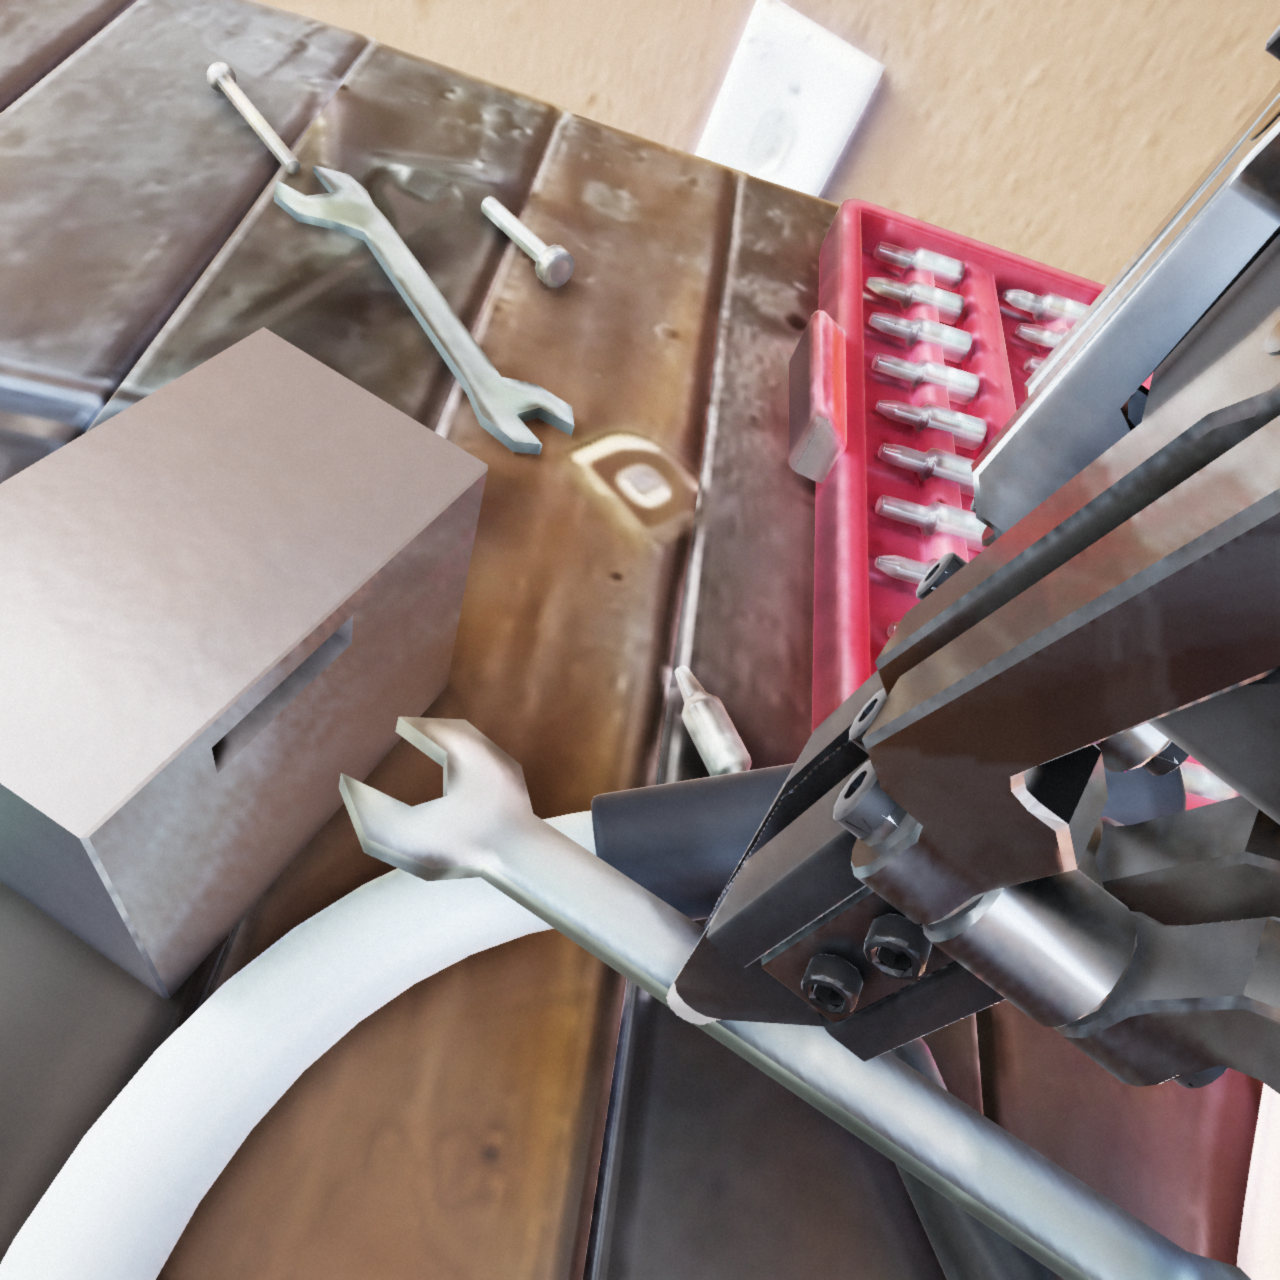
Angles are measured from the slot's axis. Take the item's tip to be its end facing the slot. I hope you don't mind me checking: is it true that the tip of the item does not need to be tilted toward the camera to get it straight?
No
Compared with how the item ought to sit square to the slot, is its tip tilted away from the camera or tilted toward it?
Away from the camera
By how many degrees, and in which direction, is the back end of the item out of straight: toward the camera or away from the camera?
2°, toward the camera
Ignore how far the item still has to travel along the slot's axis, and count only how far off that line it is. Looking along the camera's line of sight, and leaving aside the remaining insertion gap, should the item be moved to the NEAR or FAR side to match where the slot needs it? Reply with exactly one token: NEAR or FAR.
NEAR
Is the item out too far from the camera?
Yes
